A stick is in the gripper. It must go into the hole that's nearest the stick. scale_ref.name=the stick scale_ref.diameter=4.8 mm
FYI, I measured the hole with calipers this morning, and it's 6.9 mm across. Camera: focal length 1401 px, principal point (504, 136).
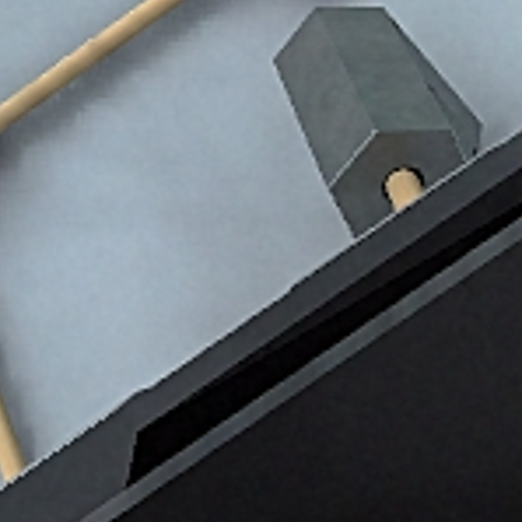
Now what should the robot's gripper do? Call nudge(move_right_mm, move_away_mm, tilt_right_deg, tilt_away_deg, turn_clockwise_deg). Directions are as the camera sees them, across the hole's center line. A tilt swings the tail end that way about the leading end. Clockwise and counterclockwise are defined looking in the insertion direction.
nudge(0.0, 2.9, 0, 6, 0)

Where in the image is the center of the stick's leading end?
(401, 182)

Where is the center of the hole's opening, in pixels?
(403, 185)

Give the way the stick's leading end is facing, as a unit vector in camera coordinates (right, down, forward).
[-0.31, -0.49, 0.82]

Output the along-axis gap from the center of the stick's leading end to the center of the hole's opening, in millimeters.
2 mm

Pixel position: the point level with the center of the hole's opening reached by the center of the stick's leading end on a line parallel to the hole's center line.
(396, 172)
